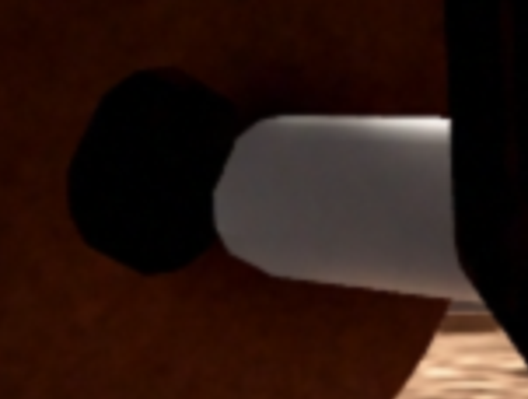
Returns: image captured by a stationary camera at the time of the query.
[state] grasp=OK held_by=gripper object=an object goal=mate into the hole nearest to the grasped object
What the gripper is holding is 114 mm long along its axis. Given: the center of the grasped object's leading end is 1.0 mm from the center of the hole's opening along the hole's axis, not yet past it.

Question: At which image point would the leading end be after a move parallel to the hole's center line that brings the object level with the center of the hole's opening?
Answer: (274, 194)
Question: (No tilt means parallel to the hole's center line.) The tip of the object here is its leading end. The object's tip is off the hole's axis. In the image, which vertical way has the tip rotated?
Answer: Down
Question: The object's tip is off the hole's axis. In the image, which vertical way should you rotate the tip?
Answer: Up
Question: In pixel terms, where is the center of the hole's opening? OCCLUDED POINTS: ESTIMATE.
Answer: (159, 172)
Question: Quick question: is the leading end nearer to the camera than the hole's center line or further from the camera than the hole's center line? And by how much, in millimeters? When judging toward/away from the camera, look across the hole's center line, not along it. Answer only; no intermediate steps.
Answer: further, 11 mm
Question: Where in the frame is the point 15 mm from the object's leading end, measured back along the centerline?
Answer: (376, 203)
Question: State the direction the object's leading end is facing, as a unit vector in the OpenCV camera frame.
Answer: [-0.47, -0.17, 0.86]
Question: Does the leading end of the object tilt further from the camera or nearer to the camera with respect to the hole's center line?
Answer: further
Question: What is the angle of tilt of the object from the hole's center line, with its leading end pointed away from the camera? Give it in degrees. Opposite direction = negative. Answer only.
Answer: 4
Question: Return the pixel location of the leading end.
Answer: (280, 196)
